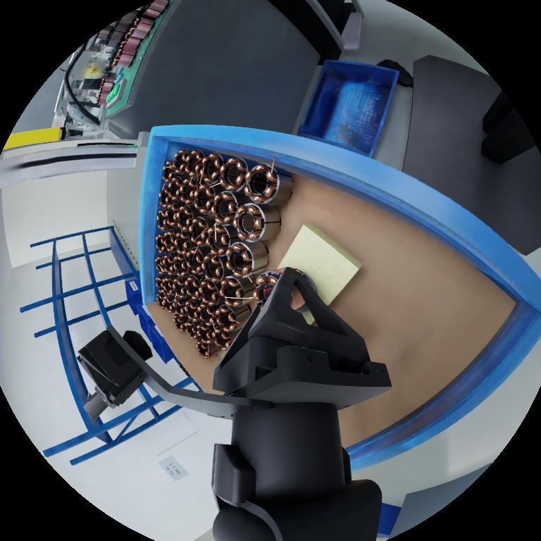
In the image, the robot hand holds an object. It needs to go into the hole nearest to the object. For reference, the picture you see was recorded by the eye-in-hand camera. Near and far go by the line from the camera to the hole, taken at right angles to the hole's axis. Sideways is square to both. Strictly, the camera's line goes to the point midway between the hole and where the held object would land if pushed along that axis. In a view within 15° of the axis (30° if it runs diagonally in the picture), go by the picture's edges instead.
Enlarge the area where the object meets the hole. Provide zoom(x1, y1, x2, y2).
zoom(250, 240, 360, 350)
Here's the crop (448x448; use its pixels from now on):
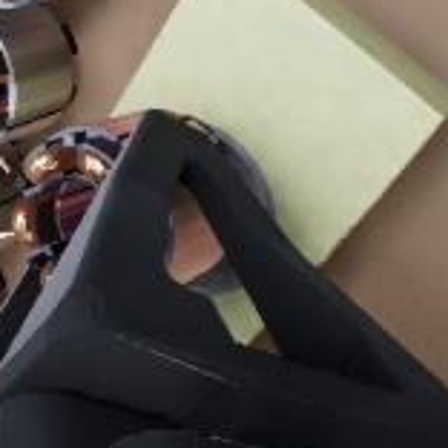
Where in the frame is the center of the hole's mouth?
(189, 209)
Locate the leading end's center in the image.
(175, 190)
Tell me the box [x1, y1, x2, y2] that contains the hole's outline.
[117, 127, 267, 287]
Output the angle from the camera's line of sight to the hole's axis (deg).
35 deg
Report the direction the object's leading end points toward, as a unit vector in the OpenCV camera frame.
[0.64, -0.15, 0.75]
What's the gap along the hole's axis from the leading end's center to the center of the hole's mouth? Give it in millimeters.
7.2 mm
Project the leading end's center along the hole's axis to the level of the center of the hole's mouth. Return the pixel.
(191, 180)
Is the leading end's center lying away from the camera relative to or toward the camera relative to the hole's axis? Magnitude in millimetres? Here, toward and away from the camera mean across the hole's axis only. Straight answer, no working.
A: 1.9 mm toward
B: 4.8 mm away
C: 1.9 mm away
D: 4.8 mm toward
D
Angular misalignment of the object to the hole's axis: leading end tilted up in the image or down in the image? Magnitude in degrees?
Down, 6 deg
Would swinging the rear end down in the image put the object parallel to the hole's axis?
Yes
